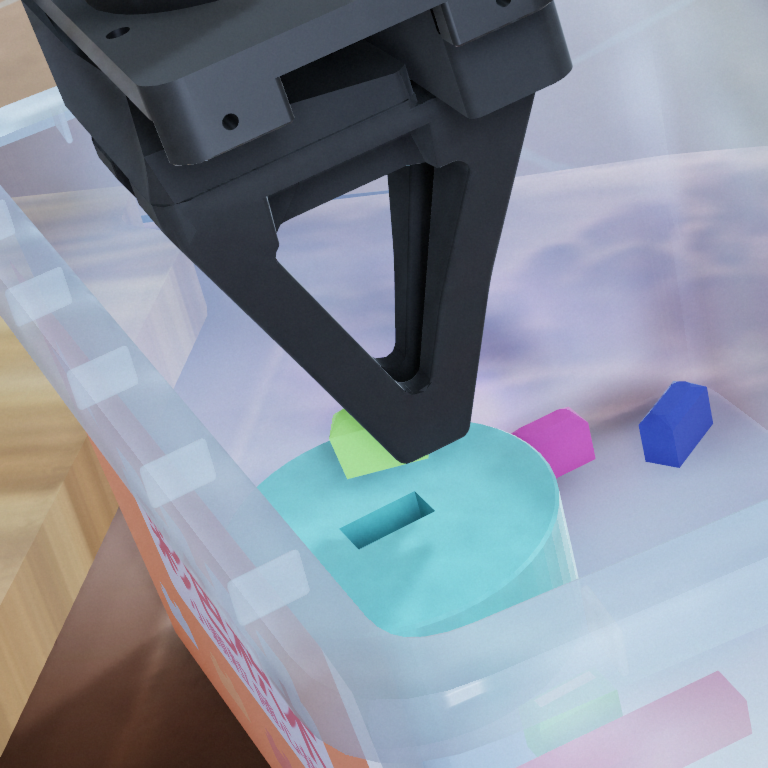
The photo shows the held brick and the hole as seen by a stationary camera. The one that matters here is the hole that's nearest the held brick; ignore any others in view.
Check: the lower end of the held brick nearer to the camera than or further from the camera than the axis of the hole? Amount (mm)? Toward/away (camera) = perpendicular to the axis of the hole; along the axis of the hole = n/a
1.0 mm further
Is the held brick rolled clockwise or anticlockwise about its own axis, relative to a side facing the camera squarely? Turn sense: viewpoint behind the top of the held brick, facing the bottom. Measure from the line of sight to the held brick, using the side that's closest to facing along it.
Clockwise
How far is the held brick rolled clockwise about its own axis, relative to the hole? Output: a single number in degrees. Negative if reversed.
32
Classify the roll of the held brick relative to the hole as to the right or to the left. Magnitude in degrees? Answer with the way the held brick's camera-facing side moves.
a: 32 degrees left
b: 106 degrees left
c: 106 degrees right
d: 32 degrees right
a
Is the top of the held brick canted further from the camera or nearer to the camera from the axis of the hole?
Further
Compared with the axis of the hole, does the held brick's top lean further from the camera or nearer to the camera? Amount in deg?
3 degrees further
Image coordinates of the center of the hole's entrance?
x=387, y=519
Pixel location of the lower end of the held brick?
x=389, y=456
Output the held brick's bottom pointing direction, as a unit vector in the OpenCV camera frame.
[0.34, 0.80, 0.49]
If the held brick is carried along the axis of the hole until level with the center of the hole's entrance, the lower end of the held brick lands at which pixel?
x=404, y=511
